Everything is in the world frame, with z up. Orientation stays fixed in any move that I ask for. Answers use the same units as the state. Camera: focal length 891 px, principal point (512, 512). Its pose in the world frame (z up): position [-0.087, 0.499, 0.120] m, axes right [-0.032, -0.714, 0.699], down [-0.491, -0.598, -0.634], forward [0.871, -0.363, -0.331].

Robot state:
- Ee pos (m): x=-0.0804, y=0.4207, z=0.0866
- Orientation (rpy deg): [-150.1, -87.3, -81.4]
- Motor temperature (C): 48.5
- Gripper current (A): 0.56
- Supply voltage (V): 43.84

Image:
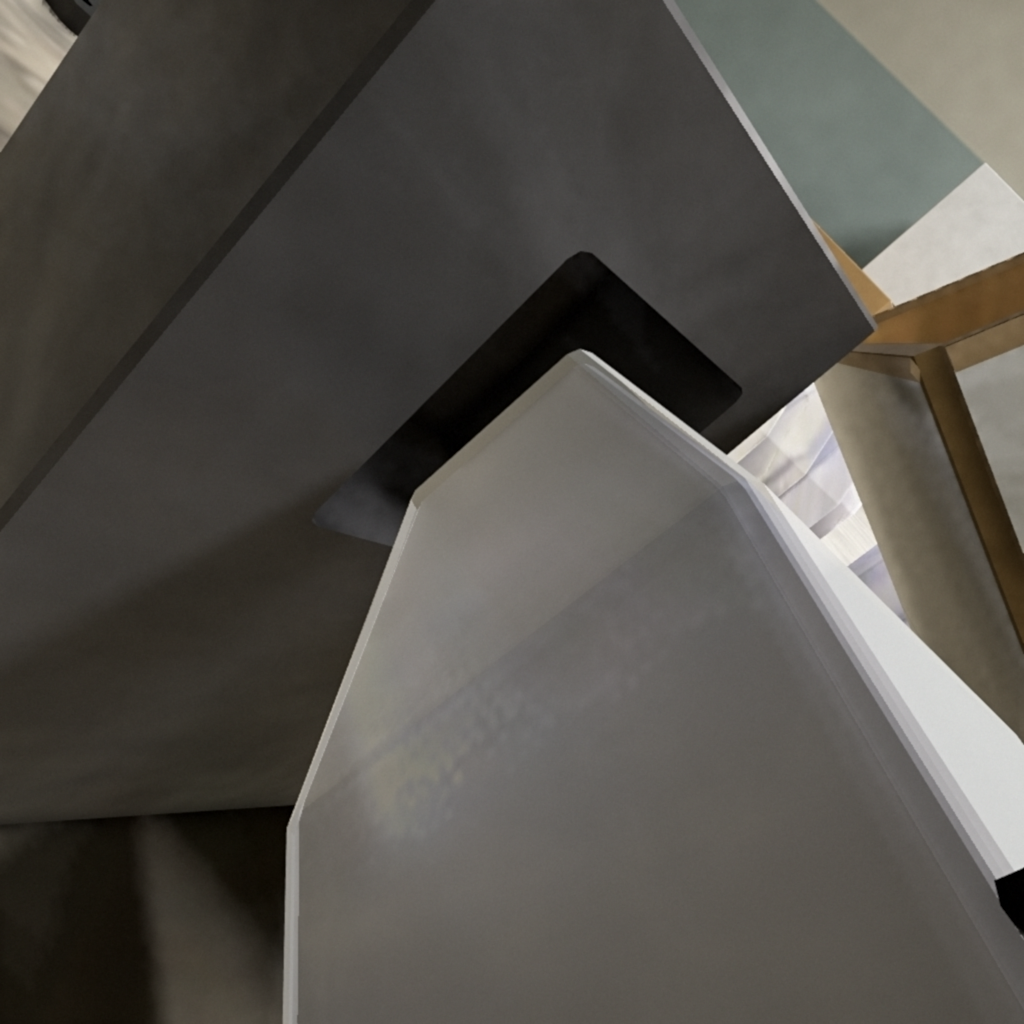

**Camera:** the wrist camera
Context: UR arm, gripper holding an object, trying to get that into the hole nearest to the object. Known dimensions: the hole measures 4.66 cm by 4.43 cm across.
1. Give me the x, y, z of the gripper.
x=-0.0804, y=0.4207, z=0.0866
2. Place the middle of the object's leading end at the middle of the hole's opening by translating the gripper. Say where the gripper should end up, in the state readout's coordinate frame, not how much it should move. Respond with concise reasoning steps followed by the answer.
Now at x=-0.0804, y=0.4207, z=0.0866
Move by x=0.0046, y=0.0042, z=0.0005
x: -0.0804 + 0.0046 = -0.0758
y: 0.4207 + 0.0042 = 0.4249
z: 0.0866 + 0.0005 = 0.0871
=> x=-0.0758, y=0.4249, z=0.0871
